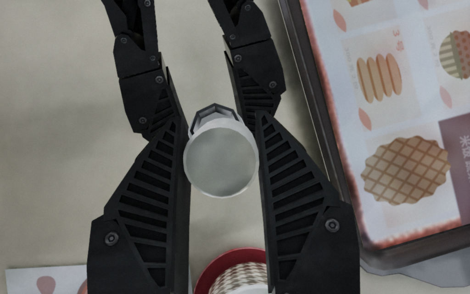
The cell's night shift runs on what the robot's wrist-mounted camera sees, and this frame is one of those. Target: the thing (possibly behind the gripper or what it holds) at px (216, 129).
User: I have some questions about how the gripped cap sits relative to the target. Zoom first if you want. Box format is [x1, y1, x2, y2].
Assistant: [150, 90, 290, 230]
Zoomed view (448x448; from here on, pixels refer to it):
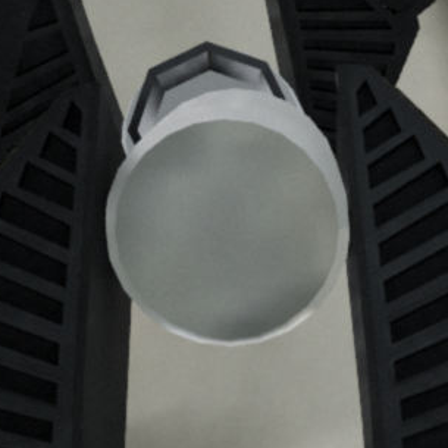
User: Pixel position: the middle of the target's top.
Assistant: (212, 125)
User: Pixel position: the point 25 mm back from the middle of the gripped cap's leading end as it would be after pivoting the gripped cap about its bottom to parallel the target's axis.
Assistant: (239, 191)
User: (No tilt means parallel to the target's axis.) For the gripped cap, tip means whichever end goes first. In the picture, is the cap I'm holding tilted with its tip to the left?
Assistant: No
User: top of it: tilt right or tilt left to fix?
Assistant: right
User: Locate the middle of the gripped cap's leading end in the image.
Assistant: (237, 192)
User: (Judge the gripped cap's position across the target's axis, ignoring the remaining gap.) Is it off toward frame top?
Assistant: No
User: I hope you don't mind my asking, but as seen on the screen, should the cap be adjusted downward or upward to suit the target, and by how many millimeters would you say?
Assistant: Upward, 10.1 mm
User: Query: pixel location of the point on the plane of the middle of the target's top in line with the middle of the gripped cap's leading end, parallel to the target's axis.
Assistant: (236, 192)
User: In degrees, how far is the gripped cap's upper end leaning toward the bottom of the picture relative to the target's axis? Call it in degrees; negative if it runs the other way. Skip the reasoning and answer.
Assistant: 11
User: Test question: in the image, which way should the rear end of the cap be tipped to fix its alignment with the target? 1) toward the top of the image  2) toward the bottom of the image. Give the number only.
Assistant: 1
